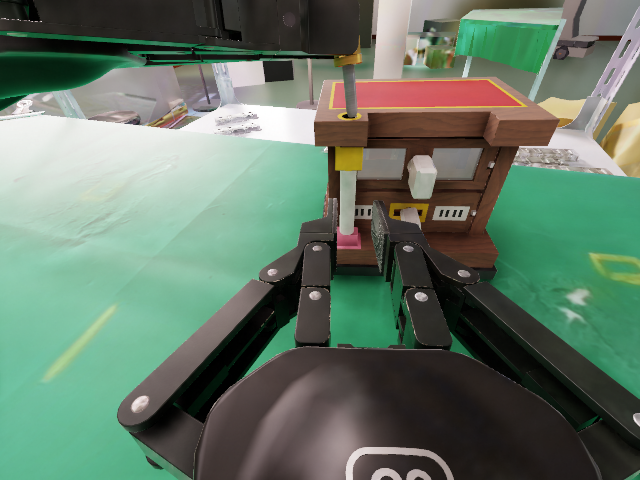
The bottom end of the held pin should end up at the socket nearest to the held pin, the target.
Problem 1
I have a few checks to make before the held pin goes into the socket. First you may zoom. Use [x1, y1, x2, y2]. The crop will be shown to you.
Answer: [290, 40, 390, 140]
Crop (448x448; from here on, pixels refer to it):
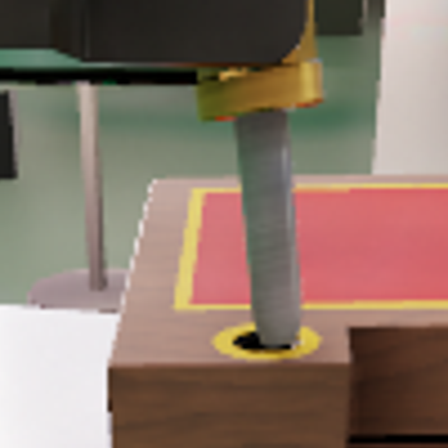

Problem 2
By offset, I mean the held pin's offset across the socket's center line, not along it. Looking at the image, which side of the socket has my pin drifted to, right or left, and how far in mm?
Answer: Right, 1.7 mm

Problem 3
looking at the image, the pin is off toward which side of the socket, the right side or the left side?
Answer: the right side

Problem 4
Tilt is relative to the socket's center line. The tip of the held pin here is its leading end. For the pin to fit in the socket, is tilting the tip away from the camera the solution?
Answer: Yes

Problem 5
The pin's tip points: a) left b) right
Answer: b

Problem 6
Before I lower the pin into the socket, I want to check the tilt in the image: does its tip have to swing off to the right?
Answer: No

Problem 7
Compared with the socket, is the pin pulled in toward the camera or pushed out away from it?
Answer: Pulled in

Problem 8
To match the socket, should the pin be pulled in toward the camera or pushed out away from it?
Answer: Pushed out
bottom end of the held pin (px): [280, 344]
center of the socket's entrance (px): [266, 341]
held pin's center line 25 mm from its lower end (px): [259, 102]
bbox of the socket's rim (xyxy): [236, 331, 296, 351]
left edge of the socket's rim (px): [236, 341]
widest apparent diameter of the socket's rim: 59 px
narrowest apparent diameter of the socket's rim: 20 px
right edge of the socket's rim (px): [296, 340]
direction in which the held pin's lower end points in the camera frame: [0.14, 0.87, 0.47]

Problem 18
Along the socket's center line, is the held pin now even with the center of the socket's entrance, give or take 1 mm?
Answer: yes
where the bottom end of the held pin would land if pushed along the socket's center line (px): [279, 352]
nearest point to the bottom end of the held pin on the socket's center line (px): [266, 332]
